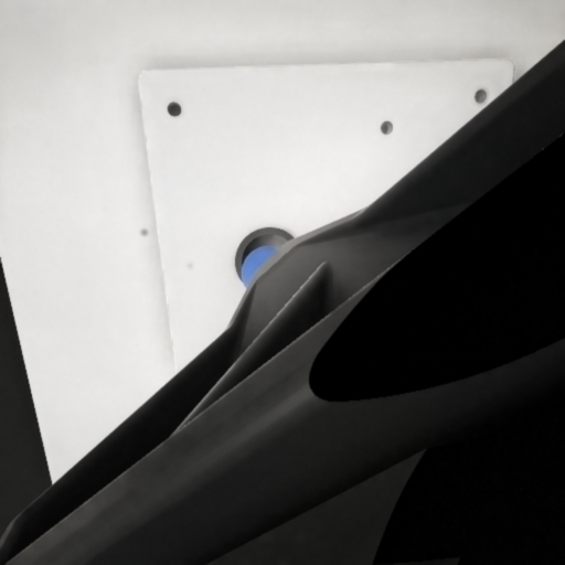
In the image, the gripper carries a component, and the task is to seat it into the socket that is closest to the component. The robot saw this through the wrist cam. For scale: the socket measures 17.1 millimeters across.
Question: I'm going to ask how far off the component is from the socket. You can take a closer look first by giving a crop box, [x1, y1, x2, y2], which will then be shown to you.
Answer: [210, 200, 330, 320]
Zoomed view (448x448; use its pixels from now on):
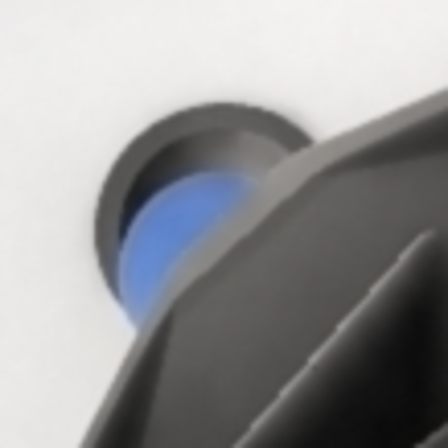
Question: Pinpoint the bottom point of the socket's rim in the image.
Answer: (223, 330)
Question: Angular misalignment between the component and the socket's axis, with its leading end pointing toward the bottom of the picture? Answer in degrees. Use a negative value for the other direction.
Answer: 4
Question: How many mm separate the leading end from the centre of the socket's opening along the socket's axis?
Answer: Hard to tell from nearly end-on: roughly 0 to 13 mm. A side view would help.
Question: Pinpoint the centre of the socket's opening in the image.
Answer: (222, 230)
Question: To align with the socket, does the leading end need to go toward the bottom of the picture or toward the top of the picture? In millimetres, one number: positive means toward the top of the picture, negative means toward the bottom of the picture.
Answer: 1.7
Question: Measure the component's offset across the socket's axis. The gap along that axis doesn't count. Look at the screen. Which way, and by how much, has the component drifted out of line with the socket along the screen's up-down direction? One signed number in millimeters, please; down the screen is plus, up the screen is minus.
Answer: +1.7 mm
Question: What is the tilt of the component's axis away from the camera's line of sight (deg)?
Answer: 19 deg
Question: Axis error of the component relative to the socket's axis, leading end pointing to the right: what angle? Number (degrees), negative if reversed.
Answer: -11
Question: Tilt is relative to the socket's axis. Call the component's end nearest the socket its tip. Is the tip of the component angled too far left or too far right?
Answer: Too far left
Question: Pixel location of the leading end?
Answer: (213, 270)
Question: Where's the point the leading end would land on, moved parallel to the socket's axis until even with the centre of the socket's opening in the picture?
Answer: (205, 251)
